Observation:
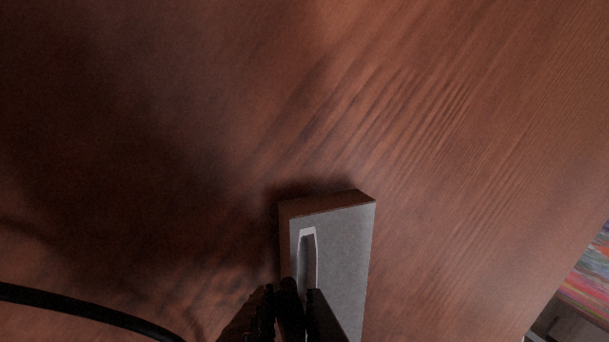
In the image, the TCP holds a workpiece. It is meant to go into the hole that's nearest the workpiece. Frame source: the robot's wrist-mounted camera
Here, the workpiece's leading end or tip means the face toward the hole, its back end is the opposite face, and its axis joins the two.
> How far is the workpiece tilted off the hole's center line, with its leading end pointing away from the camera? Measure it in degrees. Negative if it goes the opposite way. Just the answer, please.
-12
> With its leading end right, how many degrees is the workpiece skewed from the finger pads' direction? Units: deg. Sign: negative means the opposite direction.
-22
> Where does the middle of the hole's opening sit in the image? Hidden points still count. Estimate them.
(307, 277)
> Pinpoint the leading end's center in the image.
(283, 298)
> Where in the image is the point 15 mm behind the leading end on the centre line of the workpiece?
(296, 337)
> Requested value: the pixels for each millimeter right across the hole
2.3
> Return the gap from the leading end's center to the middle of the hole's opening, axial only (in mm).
4.2 mm
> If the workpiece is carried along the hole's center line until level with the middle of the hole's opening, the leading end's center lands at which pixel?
(280, 291)
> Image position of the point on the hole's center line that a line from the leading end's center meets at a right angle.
(311, 284)
